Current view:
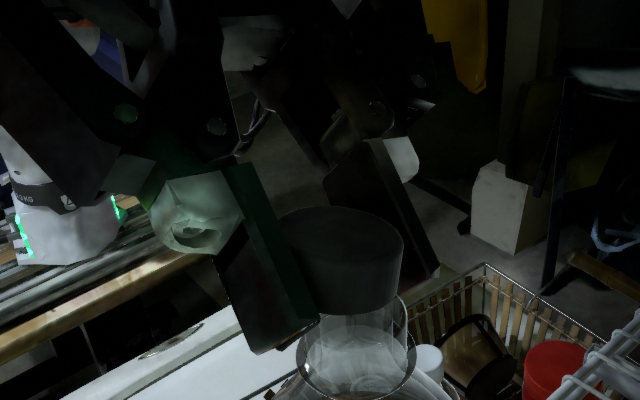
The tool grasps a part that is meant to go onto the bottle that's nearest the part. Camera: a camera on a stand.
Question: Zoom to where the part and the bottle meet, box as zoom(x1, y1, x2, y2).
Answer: zoom(220, 130, 490, 400)
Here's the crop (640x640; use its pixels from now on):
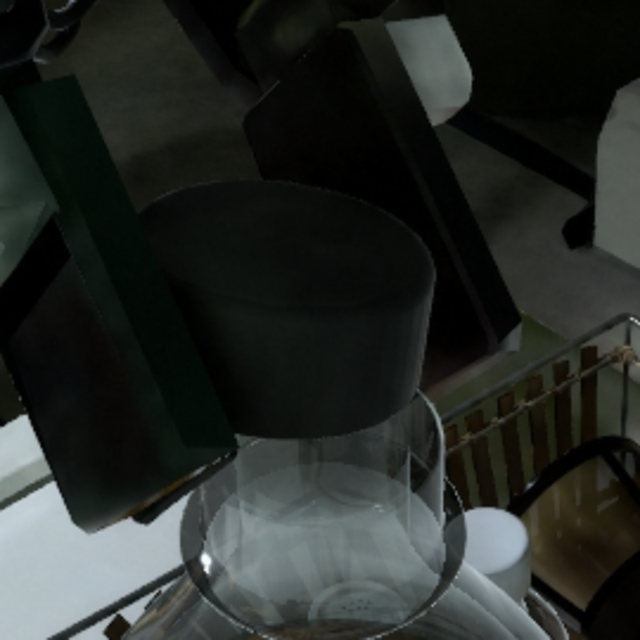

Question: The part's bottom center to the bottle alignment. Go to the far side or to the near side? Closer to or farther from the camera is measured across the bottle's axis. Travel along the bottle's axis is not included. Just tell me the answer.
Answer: near side

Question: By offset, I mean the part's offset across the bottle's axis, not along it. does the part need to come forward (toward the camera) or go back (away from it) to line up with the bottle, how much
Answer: forward, 4.1 mm

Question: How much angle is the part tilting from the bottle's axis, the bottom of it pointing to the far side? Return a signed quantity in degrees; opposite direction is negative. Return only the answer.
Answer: -10

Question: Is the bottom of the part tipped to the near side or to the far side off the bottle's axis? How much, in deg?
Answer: 10° to the near side

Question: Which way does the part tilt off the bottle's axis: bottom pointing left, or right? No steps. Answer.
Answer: left

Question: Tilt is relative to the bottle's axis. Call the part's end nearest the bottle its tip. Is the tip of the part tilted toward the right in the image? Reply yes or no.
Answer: no

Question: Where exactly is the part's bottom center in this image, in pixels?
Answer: x=266, y=355

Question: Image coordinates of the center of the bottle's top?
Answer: x=315, y=430

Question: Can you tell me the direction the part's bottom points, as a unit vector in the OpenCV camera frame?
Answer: [-0.10, 0.91, 0.40]

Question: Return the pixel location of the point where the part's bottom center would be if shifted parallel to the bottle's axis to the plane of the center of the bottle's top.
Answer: x=271, y=405

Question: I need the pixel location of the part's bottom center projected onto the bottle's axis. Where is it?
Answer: x=311, y=380
